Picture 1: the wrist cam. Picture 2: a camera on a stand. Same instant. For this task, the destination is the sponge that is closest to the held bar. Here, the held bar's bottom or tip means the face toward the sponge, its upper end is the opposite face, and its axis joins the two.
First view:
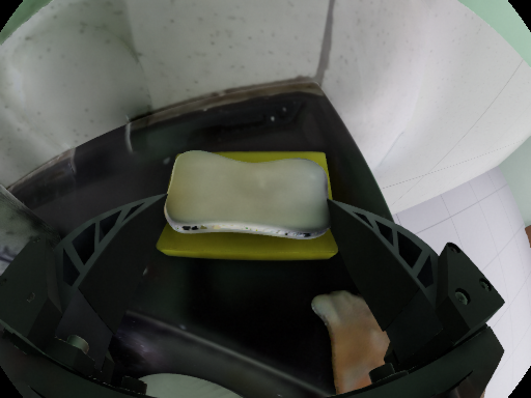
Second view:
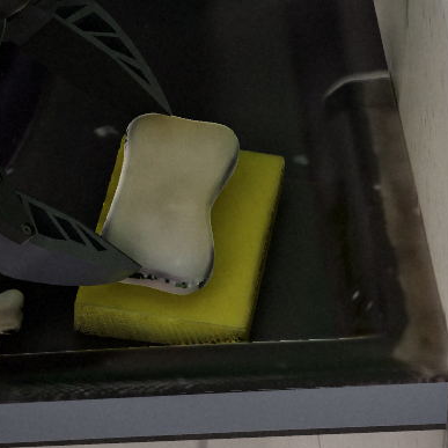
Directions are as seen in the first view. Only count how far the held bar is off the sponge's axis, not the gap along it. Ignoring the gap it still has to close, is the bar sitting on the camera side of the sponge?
Yes
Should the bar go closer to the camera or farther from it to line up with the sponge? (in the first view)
Farther
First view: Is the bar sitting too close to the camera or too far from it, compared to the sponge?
Too close
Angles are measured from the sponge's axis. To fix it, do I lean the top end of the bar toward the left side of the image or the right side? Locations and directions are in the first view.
Left side
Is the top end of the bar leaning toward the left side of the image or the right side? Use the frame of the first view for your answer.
Right side
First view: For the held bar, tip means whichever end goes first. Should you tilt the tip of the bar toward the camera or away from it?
away
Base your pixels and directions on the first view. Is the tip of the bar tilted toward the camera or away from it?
toward
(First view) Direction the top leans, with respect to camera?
Away from the camera.
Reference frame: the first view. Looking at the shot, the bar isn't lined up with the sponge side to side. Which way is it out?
Right
